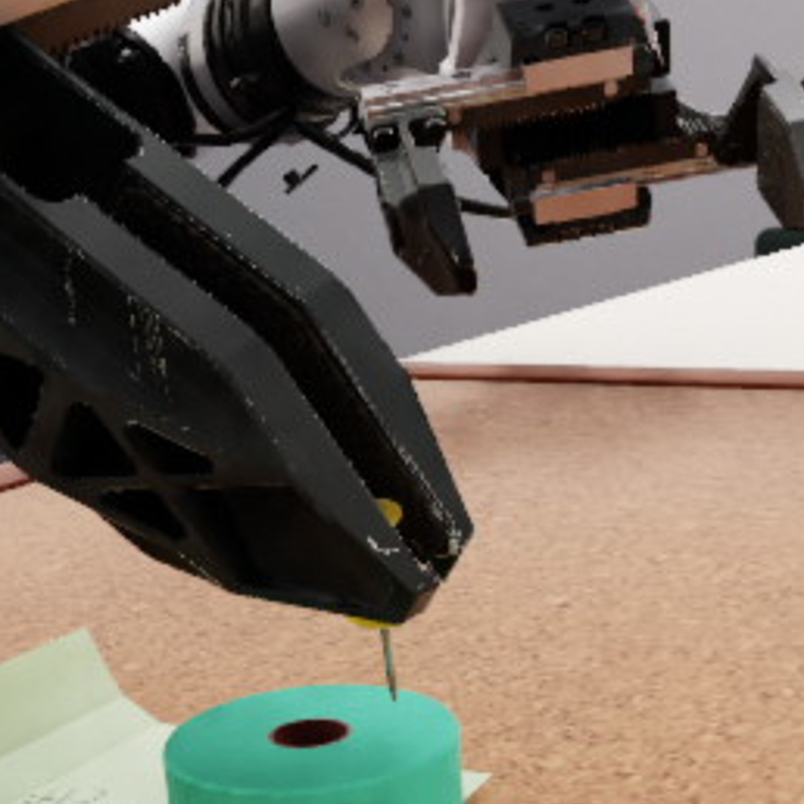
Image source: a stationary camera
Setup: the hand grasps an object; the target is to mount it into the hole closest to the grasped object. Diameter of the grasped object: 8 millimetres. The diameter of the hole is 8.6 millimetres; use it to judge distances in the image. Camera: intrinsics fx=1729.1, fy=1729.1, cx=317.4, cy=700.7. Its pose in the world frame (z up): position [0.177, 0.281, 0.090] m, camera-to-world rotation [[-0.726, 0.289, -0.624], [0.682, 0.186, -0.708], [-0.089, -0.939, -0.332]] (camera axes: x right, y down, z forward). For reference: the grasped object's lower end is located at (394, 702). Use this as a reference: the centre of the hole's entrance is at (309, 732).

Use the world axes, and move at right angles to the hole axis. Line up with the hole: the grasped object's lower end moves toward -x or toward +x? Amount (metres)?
0.0062 m +x
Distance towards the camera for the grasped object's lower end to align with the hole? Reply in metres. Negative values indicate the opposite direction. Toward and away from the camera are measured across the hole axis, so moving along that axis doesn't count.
-0.0017
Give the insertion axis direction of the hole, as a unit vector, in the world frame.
[0.00, 0.00, -1.00]
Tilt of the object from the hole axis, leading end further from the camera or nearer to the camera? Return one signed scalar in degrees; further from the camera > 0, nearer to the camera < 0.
10
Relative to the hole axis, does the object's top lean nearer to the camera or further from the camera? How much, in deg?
10° nearer
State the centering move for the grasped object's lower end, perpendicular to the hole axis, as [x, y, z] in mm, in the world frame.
[6.2, -7.9, 0.0]
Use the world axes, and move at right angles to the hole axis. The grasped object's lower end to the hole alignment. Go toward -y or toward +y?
-y
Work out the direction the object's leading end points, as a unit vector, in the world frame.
[-0.16, -0.09, -0.98]
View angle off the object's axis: 60°
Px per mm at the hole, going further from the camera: 3.1
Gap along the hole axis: 0.0034 m
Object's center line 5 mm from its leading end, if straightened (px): (391, 660)
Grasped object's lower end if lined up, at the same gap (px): (306, 704)
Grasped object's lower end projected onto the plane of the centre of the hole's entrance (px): (397, 730)
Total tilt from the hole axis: 10°
